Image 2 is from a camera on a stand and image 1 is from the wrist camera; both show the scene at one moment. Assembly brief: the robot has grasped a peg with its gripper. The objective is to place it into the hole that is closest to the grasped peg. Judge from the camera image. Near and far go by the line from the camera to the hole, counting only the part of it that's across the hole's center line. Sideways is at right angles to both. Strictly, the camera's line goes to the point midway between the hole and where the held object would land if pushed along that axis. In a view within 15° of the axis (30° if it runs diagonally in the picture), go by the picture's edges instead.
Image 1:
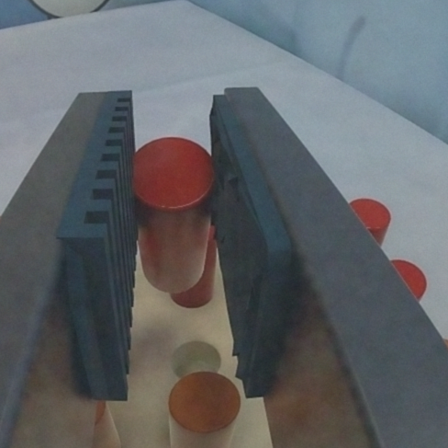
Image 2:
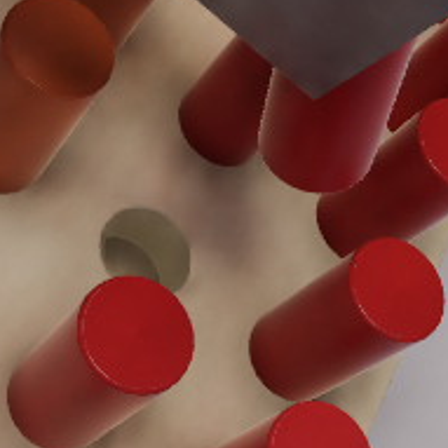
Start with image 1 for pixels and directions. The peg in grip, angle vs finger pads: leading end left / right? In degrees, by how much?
0°
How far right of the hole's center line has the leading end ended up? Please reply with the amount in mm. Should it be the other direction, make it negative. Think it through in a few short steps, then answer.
Leading end at (173,265), hole at (195,360)
Gap along the axis ≈ 34.4 mm
Pushed straight in, it lands at (175,342)
Its miss has a component of 20.5 px left
Scale that way ≈ 3.53 px/mm
Offset = 20.5 / 3.53 = 5.8 mm
=> -5.8
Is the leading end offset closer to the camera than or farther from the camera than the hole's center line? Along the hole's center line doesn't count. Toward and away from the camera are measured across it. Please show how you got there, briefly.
Image 1: leading end at (173,265), hole at (195,360)
Image 2: leading end at (315,147), hole at (147,251)
Let g be the gap along the axis, d the offset away from image 1's camera, and s the offset to the right in image 1
s ≈ -5.8 mm
In image 1 it looks 22.4 mm out along the axis: 0.5 g + 0.87 d + 0.04 s = 22.4
In image 2 it looks 5.3 mm across the axis (down is positive): 0.98 d + 0.18 s = 5.3
Solving: g = 34.0 mm, d = 6.5 mm
=> farther
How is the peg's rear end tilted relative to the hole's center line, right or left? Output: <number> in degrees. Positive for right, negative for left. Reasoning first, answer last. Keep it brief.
Leading end at (173,265)
30 mm back along its center line: (172,203)
If it were straight, that would be at (169,160)
The difference has a component of 3.4 px right
At about 5.4 px/mm, that's 3.4 / 5.4 = 0.6 mm
Its rear end leans asin(0.6 / 30) = 1° that way, so its leading end points left
=> +1
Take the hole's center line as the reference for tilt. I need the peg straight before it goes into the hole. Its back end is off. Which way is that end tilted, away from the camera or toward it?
Toward the camera.
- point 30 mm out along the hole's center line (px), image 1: (198,297)
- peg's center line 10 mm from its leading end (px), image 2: (330,95)
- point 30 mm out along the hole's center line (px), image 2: (238,163)
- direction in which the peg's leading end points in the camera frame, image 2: [-0.10, 0.50, 0.86]
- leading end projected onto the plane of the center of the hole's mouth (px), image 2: (201,249)
